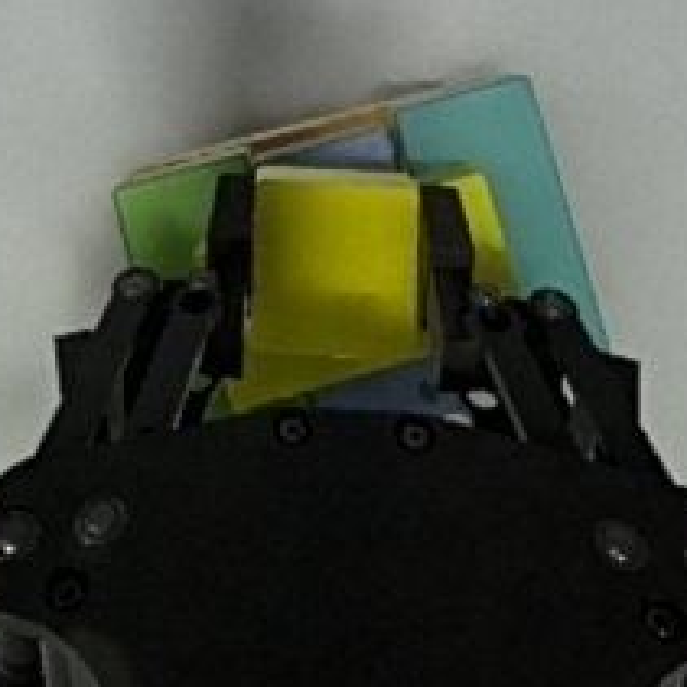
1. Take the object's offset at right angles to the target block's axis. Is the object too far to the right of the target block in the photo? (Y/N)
N

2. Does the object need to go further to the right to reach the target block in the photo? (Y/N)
Y

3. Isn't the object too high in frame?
Yes

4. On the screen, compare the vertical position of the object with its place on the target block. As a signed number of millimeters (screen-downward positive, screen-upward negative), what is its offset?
-8 mm

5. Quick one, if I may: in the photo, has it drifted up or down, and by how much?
Up, 8 mm

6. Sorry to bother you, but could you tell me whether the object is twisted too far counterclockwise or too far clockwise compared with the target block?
Clockwise

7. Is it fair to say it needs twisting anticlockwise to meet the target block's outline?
Yes
